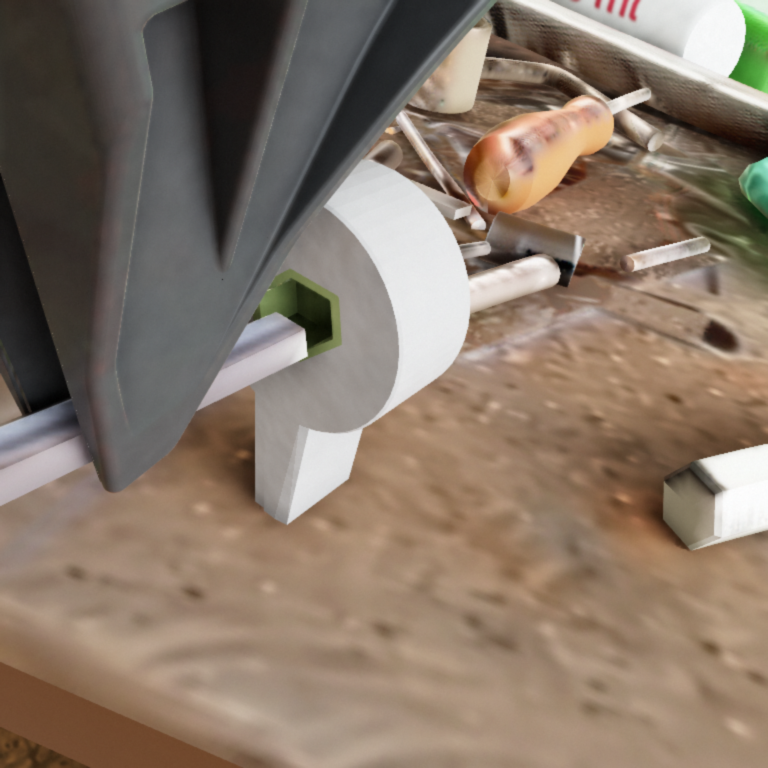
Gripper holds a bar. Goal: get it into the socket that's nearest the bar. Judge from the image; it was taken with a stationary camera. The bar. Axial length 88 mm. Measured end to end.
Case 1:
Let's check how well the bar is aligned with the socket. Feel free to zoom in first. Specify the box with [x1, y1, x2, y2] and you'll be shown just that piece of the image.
[190, 230, 350, 390]
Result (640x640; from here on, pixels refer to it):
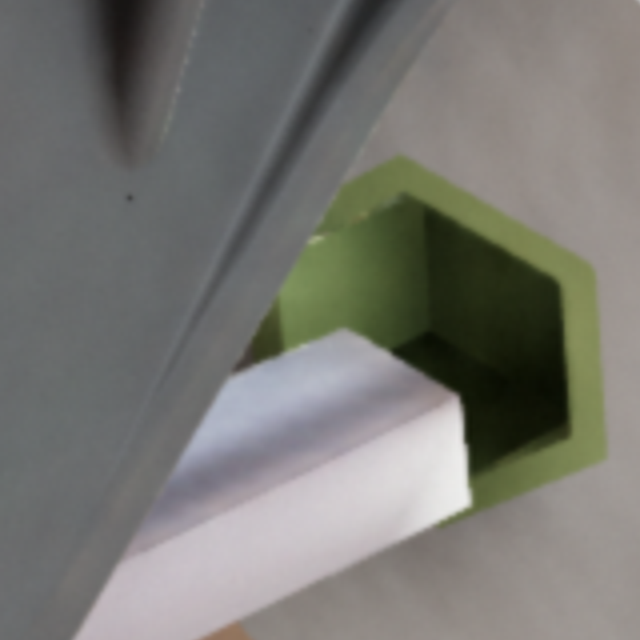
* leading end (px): (370, 429)
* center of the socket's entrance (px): (420, 346)
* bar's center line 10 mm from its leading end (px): (215, 499)
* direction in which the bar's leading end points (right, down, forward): [0.58, -0.34, 0.74]
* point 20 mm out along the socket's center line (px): (94, 510)
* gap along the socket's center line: 2.8 mm
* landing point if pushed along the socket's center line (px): (411, 408)
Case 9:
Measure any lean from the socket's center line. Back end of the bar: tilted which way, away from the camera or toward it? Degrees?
Toward the camera, 3.1°
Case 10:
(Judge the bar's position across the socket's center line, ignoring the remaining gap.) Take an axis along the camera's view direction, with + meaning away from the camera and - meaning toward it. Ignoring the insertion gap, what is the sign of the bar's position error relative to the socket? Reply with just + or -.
+
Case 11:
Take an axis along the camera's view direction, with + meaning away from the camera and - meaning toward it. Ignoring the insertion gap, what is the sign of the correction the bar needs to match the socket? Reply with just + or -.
-
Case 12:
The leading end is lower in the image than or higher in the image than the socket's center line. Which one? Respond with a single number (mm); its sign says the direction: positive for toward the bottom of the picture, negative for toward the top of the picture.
2.3
